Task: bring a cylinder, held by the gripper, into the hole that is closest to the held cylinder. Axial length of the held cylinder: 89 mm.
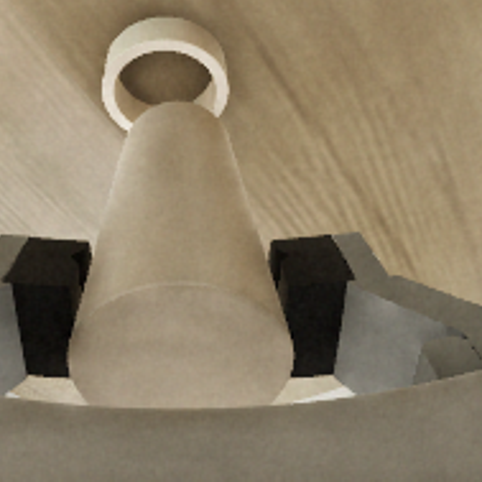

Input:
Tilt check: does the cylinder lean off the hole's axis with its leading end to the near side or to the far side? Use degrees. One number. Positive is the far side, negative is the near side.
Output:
23

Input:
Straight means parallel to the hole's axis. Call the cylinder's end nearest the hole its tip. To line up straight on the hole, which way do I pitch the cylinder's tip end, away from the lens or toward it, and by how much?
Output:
Toward the lens, 23°

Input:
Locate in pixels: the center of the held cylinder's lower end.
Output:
(177, 151)

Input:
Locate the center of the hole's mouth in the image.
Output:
(164, 93)

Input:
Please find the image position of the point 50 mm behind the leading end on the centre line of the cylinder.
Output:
(176, 239)

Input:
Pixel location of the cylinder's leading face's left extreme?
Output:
(123, 150)

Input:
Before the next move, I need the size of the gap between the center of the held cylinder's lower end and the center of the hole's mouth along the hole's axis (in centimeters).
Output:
2.76 cm

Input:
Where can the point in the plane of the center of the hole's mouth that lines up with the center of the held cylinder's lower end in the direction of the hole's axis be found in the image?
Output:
(176, 91)

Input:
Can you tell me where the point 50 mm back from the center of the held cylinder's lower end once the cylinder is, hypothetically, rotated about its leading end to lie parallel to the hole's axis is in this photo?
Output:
(178, 307)
